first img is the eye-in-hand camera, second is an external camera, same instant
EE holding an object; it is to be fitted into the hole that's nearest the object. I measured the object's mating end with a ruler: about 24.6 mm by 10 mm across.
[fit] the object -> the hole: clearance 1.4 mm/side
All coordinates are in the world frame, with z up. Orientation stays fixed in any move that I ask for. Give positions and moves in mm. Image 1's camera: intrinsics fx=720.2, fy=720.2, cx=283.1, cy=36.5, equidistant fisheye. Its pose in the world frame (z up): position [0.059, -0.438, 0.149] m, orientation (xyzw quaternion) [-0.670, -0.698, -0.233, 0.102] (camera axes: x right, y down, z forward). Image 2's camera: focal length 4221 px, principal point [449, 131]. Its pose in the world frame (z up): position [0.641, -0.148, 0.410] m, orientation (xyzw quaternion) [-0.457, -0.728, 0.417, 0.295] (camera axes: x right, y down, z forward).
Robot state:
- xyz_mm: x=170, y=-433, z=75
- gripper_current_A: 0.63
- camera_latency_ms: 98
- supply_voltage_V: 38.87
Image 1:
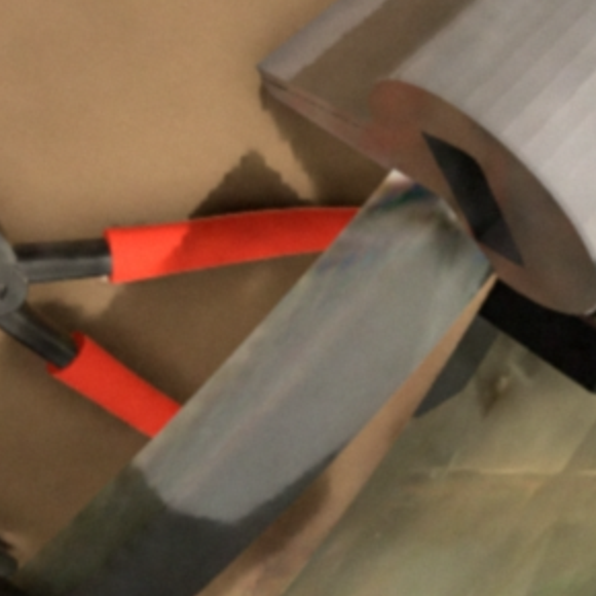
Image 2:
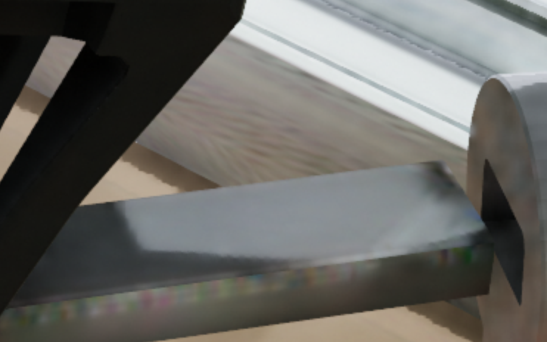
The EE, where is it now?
x=170, y=-433, z=75

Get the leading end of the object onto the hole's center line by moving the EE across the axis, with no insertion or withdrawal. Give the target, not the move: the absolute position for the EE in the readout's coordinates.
x=171, y=-432, z=74
